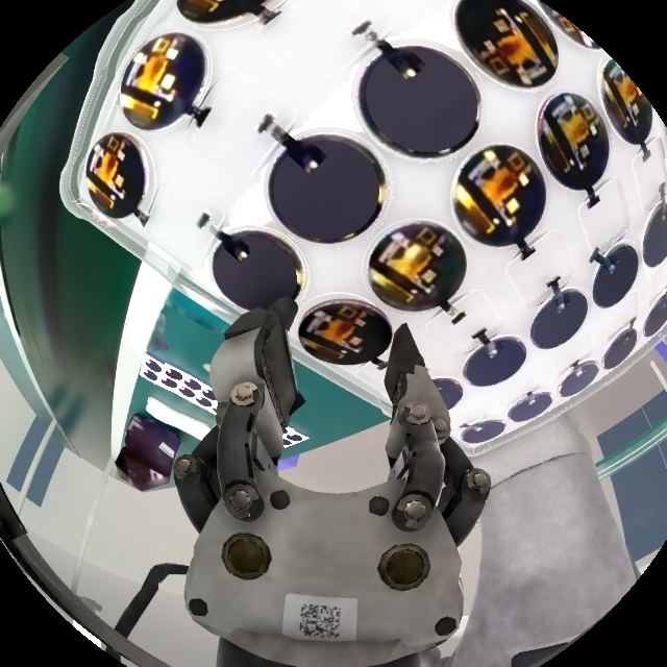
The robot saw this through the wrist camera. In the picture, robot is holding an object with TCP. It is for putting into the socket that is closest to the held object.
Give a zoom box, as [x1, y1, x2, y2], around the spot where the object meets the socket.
[250, 230, 450, 430]
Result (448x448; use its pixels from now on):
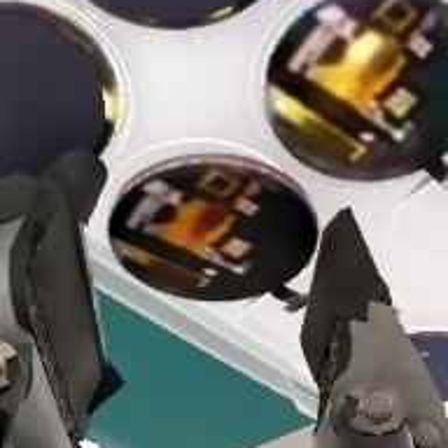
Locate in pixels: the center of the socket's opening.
[200, 230]
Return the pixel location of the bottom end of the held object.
[213, 230]
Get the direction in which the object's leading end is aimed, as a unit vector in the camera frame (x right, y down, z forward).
[0.05, -0.74, 0.66]
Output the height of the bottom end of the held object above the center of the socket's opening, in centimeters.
0.67 cm
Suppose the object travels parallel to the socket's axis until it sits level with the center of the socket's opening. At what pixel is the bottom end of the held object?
[214, 210]
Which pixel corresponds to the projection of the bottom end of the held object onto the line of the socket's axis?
[199, 250]
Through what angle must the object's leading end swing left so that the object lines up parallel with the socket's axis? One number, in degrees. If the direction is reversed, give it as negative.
-0.9
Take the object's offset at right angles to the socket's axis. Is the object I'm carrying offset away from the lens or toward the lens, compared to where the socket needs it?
It's offset toward the lens.
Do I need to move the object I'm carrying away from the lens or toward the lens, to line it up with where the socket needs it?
I need to move it away from the lens.
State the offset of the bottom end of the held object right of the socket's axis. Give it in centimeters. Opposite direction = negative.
0.28
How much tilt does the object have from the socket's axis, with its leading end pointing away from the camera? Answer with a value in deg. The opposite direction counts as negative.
-5.8
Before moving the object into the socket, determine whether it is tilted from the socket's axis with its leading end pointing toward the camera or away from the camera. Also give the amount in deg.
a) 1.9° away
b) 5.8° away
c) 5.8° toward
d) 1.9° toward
c
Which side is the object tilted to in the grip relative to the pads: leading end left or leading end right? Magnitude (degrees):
Hard to tell from this view: probably between 16.0° left and 14.0° right. A closer look or another angle would help.
